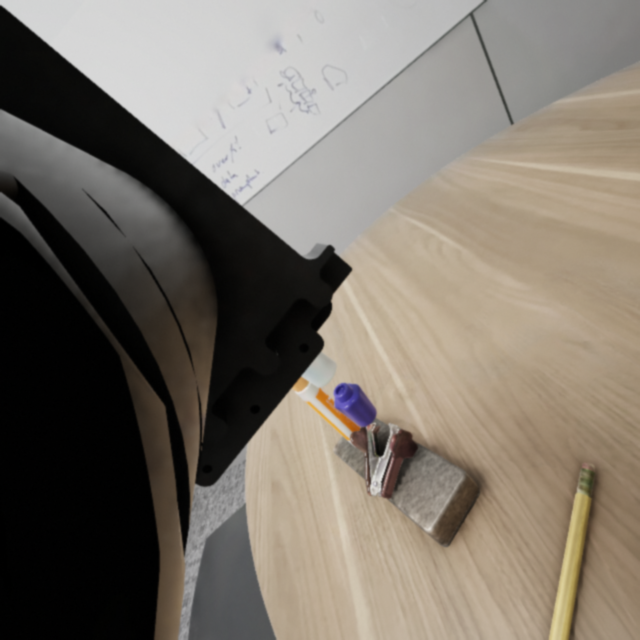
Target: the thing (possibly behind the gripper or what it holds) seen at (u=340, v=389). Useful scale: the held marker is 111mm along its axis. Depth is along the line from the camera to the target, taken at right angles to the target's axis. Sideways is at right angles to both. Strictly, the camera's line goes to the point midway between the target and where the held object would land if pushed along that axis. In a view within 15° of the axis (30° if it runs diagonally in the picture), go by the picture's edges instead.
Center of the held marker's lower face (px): (326,374)
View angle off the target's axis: 53 degrees
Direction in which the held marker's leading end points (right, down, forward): [0.73, 0.56, 0.40]
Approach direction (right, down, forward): [0.59, 0.67, 0.45]
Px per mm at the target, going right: 1.7
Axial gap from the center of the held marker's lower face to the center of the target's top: 16.9 mm
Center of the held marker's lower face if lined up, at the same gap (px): (323,372)
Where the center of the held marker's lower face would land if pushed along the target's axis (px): (342,391)
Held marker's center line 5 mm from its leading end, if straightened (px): (320,368)
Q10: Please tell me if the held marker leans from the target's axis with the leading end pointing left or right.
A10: Right
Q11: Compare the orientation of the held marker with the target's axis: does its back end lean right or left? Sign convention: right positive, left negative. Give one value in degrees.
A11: -10
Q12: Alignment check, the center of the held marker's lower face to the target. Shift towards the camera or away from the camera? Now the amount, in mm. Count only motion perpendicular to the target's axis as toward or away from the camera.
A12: Away, 2.9 mm
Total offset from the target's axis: 3.0 mm
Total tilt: 10 degrees
